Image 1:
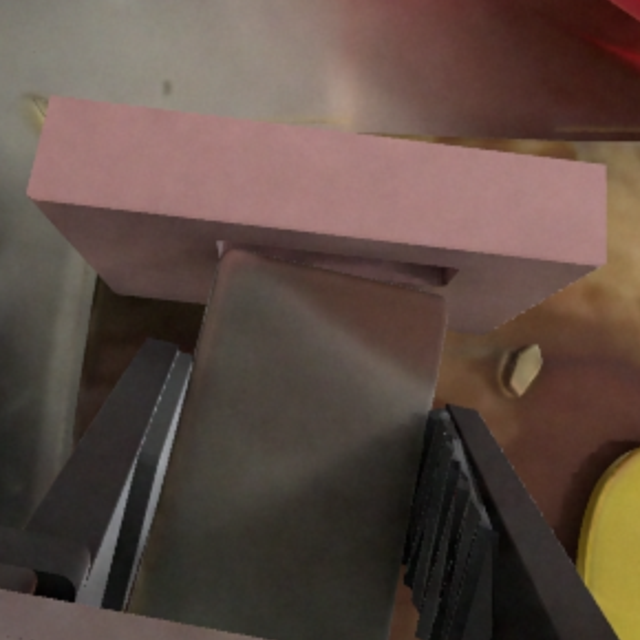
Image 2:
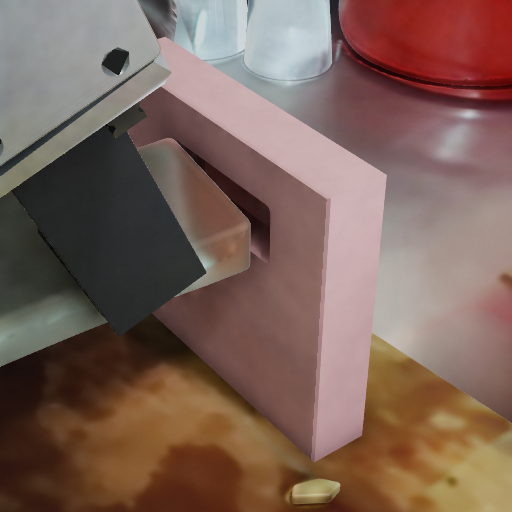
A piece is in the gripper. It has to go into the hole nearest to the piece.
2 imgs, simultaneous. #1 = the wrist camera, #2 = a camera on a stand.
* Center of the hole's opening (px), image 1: (336, 265)
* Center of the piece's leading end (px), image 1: (334, 274)
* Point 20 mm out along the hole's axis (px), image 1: (326, 364)
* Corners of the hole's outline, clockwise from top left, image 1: (216, 239), (462, 268), (444, 287), (220, 261)
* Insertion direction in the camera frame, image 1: [0.09, -0.93, 0.36]
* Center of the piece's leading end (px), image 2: (212, 200)
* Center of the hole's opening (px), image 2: (219, 199)
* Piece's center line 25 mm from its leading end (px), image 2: (136, 228)
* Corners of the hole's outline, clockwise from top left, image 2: (172, 136), (270, 208), (269, 265), (173, 191)
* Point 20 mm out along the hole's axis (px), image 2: (162, 221)
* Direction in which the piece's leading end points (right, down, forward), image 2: [0.85, -0.34, 0.39]
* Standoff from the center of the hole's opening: 2 mm
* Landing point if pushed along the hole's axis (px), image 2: (218, 197)
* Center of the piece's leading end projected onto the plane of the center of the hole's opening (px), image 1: (336, 264)
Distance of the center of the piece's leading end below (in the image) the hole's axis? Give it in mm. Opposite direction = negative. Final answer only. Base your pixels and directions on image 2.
-1
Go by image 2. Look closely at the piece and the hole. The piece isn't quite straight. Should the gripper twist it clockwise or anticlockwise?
anticlockwise
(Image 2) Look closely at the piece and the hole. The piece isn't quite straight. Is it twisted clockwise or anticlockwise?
clockwise
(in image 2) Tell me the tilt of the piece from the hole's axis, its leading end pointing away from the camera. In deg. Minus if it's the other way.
-7
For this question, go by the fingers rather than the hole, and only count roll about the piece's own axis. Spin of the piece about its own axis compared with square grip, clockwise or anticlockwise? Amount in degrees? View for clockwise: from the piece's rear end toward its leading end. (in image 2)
Clockwise, 3°
